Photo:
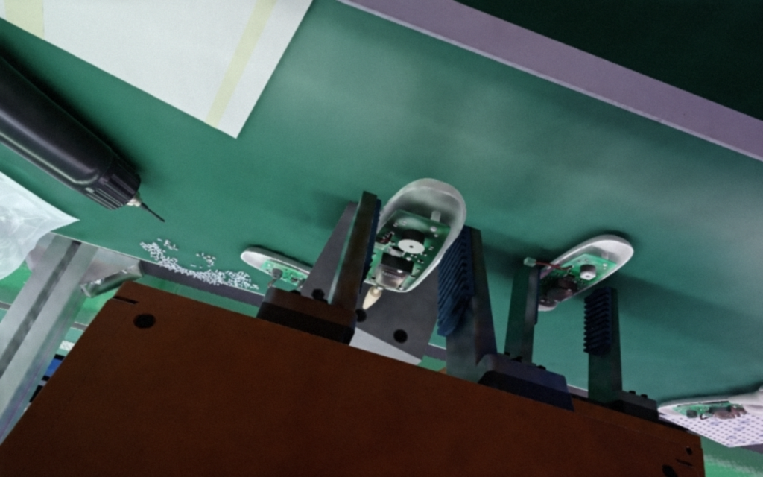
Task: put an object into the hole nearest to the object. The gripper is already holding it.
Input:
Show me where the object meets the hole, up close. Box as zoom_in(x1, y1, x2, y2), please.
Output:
zoom_in(310, 250, 410, 350)
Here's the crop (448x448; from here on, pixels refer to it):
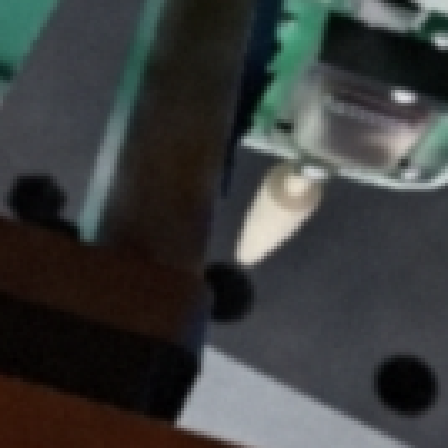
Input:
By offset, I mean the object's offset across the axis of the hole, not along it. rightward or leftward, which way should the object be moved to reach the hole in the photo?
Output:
leftward
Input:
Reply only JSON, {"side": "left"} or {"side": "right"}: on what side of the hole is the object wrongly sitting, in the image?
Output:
{"side": "right"}
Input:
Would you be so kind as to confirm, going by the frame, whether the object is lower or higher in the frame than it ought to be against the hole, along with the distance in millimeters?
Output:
Higher, 2 mm
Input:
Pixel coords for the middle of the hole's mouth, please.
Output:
[221, 293]
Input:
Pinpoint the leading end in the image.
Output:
[247, 255]
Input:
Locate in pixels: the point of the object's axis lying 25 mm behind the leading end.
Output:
[295, 185]
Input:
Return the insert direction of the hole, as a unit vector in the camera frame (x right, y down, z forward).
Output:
[-0.25, 0.45, 0.86]
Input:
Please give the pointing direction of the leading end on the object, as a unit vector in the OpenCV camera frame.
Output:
[-0.25, 0.45, 0.86]
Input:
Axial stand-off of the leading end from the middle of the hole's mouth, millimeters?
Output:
10 mm
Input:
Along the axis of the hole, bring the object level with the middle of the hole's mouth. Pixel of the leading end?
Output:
[229, 281]
